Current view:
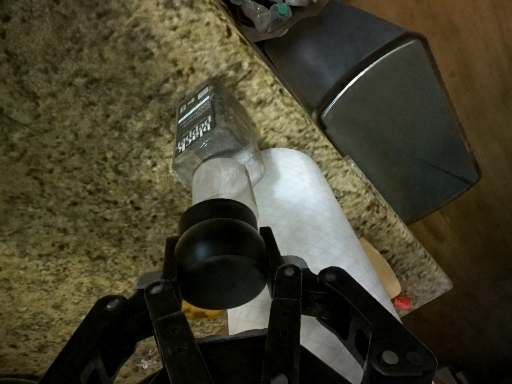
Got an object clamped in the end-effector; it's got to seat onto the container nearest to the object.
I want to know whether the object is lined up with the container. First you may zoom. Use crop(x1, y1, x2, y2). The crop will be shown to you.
crop(130, 180, 280, 330)
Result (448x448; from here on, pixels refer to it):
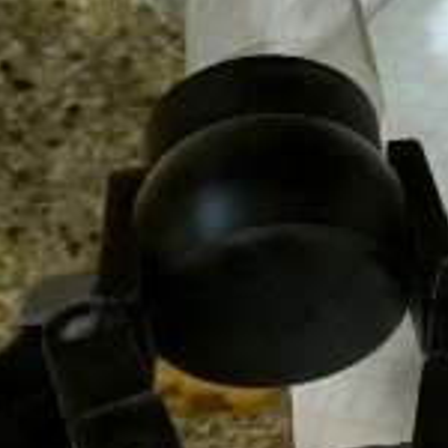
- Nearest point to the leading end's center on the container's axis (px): (291, 146)
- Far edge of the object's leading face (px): (271, 217)

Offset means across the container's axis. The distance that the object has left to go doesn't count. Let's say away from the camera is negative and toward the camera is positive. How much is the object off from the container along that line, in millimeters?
+2.3 mm

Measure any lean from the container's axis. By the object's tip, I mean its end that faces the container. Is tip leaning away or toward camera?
toward

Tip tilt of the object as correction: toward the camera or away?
As correction, the tip should be tilted 5° away from the camera.
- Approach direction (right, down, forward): [-0.15, -0.58, 0.80]
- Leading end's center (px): (262, 141)
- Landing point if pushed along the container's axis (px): (259, 112)
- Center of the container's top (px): (287, 117)
